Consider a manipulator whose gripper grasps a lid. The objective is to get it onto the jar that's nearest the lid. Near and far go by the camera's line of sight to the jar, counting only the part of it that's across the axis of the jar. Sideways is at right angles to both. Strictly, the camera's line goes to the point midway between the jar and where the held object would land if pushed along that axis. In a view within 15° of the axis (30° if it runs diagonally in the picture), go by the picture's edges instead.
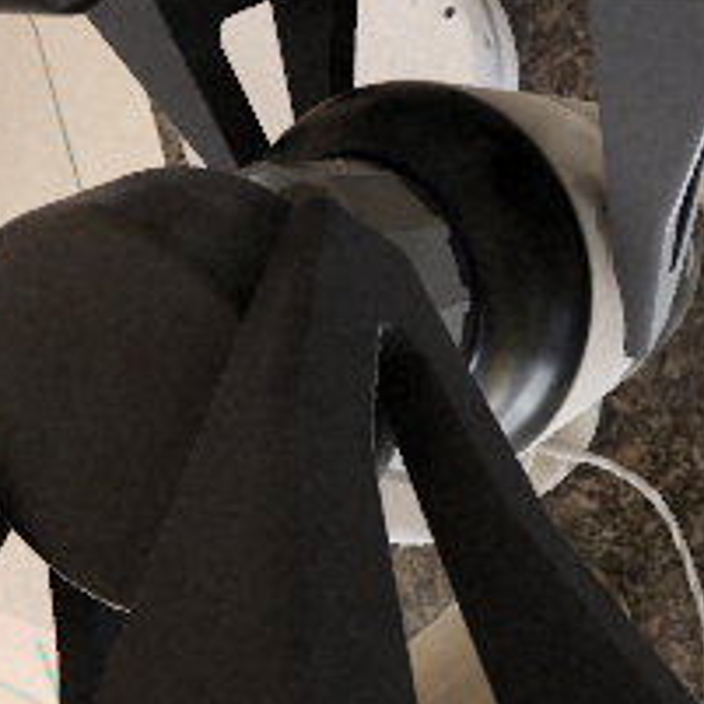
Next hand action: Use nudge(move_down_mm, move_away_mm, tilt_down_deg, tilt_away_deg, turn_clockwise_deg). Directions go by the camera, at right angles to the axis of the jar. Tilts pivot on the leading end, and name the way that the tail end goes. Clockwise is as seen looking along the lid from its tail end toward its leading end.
nudge(-3.7, 4.1, -13, 3, 0)

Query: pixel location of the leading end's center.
(213, 361)

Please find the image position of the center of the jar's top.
(271, 316)

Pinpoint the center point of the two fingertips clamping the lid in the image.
(188, 321)

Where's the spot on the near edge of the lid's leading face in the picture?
(392, 315)

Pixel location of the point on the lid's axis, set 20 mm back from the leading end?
(111, 432)

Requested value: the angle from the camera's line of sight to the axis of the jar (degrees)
35.5°

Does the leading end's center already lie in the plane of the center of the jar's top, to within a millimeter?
No

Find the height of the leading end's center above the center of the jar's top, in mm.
18.9 mm

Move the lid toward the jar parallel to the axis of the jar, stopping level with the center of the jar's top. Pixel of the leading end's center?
(303, 337)

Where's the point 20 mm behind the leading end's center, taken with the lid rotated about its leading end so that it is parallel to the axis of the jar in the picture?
(90, 391)
